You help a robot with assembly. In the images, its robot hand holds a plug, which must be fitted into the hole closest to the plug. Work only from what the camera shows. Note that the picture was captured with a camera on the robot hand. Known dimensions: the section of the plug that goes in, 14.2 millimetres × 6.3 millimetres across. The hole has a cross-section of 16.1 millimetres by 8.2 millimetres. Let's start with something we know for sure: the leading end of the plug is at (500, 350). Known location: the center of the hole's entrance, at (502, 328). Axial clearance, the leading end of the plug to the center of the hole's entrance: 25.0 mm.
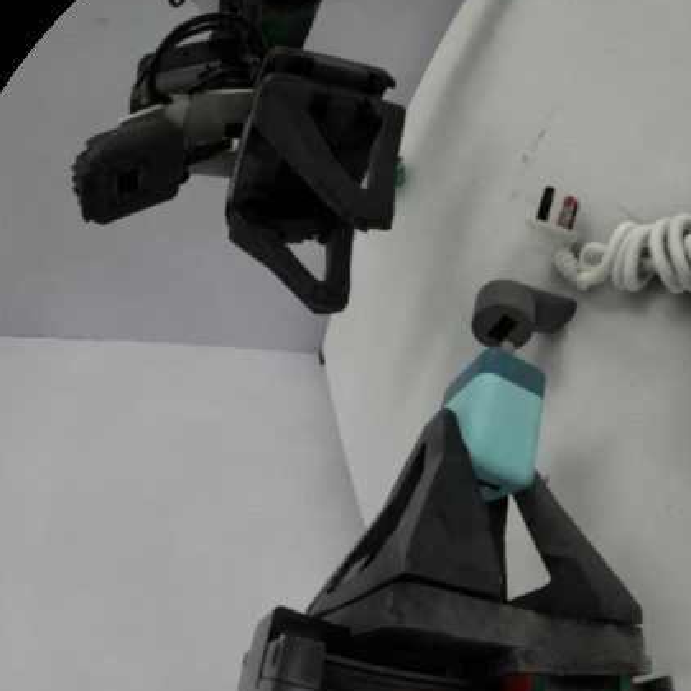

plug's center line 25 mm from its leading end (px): (489, 399)
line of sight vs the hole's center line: 41 degrees
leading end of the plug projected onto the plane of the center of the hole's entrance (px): (504, 313)
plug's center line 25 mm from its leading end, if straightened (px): (495, 396)
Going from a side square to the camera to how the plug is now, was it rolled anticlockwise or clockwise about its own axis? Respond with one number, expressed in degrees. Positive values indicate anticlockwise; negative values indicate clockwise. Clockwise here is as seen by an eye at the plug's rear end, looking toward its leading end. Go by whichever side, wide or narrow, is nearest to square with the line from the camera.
-24
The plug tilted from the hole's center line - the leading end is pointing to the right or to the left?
right
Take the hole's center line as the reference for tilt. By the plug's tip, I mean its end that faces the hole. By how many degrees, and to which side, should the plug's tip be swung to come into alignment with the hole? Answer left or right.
5 degrees, left
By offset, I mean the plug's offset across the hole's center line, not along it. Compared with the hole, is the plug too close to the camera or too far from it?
Too close
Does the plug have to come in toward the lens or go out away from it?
out
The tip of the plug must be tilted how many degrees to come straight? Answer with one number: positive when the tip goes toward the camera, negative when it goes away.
-6°
